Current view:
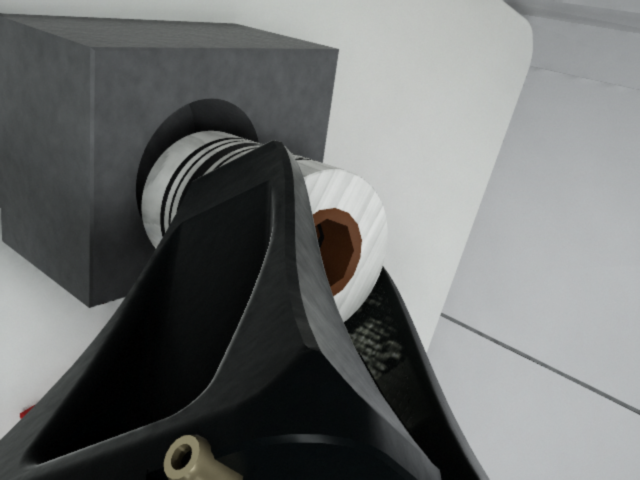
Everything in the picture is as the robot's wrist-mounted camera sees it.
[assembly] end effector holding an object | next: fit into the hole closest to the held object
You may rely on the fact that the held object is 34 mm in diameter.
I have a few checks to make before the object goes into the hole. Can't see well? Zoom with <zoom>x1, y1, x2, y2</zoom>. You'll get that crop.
<zoom>30, 30, 420, 420</zoom>
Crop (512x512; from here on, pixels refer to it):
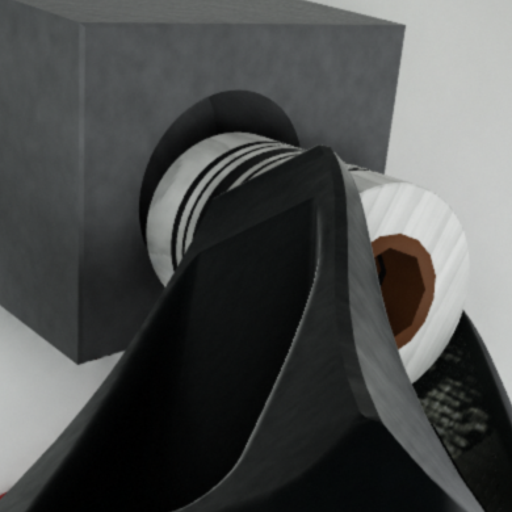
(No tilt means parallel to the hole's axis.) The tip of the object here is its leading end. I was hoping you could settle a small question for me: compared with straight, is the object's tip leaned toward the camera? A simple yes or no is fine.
No
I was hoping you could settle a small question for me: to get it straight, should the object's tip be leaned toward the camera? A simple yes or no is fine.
Yes
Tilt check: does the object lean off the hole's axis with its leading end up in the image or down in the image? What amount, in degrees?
1° down
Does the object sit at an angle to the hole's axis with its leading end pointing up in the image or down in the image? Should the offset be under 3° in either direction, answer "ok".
ok
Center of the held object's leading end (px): (232, 223)
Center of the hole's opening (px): (226, 191)
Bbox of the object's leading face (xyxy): [145, 132, 308, 310]
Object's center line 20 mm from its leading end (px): (290, 251)
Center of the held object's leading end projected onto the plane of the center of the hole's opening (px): (215, 215)
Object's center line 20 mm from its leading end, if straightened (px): (306, 260)
